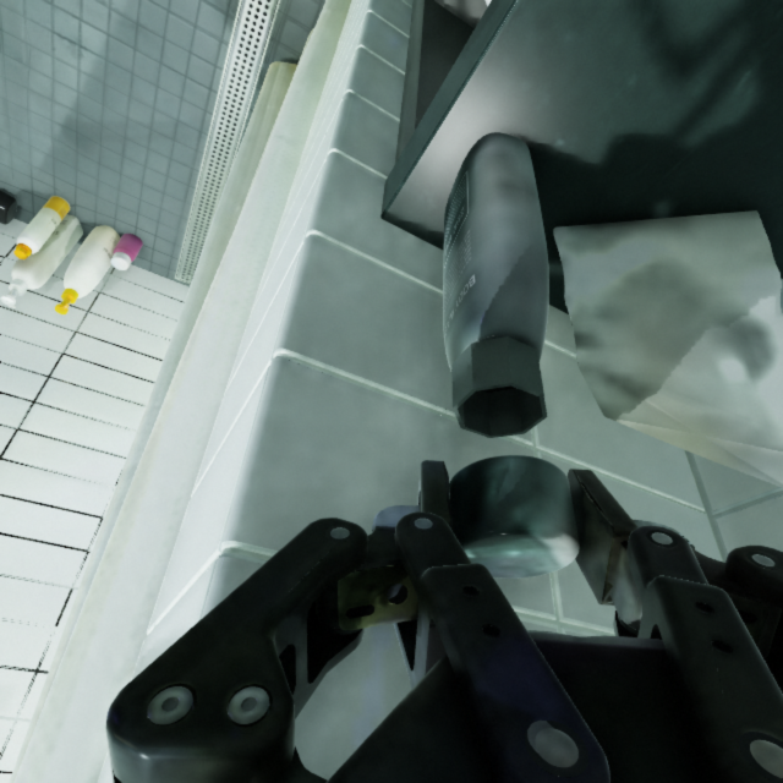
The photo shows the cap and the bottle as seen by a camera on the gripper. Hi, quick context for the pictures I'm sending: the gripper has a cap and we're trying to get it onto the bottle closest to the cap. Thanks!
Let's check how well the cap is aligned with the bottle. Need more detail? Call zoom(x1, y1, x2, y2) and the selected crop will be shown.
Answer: zoom(340, 300, 600, 560)
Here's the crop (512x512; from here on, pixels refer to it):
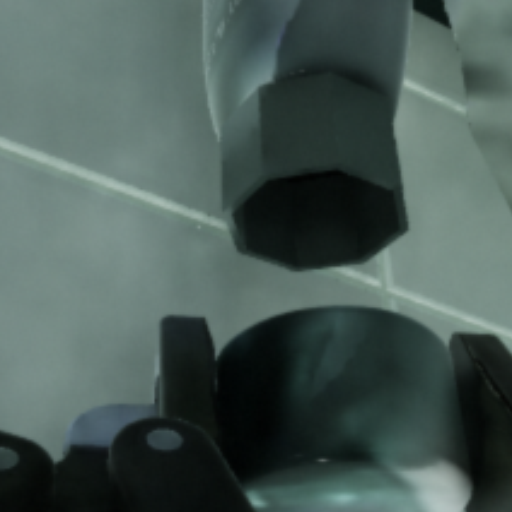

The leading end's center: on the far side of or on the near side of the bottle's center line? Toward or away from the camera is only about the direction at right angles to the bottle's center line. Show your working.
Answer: Leading end at (328, 360), bottle at (317, 222)
Gap along the axis ≈ 24.5 mm
Pushed straight on, it lands at (317, 230)
Its miss has a component of 8.5 px to the far side
Scale that way ≈ 3.38 px/mm
Offset = 8.5 / 3.38 = 2.5 mm
=> Far side

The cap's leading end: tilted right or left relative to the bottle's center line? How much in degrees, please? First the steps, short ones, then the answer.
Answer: Leading end at (328, 360)
20 mm back along its center line: (341, 485)
If it were straight, that would be at (340, 485)
The difference has a component of 1.3 px right
At about 7.18 px/mm, that's 1.3 / 7.18 = 0.2 mm
Its tail end leans asin(0.2 / 20) = 1° that way, so its leading end points left
=> Left, 1°

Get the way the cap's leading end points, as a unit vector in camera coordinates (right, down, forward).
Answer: [0.05, -0.79, 0.61]

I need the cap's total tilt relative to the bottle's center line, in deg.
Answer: 1°
